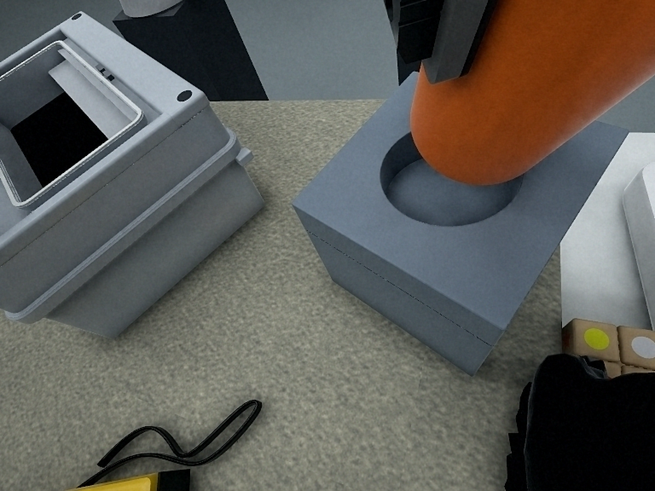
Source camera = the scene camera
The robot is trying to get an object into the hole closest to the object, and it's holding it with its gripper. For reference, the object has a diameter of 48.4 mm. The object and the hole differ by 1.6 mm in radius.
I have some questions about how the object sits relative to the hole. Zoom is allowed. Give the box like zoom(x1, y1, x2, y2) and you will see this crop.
zoom(285, 0, 655, 370)
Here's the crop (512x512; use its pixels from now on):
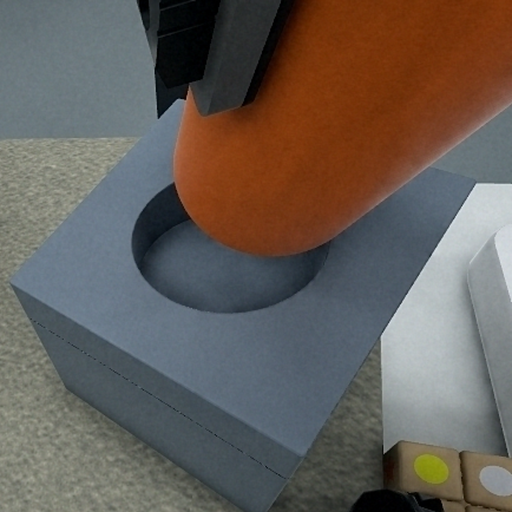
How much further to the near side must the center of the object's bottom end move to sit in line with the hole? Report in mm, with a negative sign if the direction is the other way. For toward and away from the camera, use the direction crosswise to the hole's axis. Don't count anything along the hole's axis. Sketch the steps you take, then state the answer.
Leading end at [270, 164], hole at [225, 233]
Gap along the axis ≈ 16.8 mm
Pushed straight in, it lands at [261, 211]
Its miss has a component of 23.6 px to the far side
Scale that way ≈ 2.71 px/mm
Offset = 23.6 / 2.71 = 8.7 mm
Answer: 8.7
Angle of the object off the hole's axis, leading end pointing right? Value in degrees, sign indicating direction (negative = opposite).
-11
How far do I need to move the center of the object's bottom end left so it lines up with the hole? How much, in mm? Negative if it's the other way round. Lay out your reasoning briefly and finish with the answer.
Leading end at [270, 164], hole at [225, 233]
Gap along the axis ≈ 16.8 mm
Pushed straight in, it lands at [261, 211]
Its miss has a component of 33.1 px right
Scale that way ≈ 3.76 px/mm
Offset = 33.1 / 3.76 = 8.8 mm
Answer: 8.8
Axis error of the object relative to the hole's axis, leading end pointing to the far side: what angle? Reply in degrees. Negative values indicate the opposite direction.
21
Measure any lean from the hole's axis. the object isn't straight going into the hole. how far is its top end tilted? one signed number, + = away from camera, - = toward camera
-21°
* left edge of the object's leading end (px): [173, 155]
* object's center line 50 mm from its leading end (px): [370, 9]
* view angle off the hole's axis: 41 deg
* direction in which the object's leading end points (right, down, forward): [0.12, 0.12, 0.99]
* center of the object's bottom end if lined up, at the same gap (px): [229, 189]
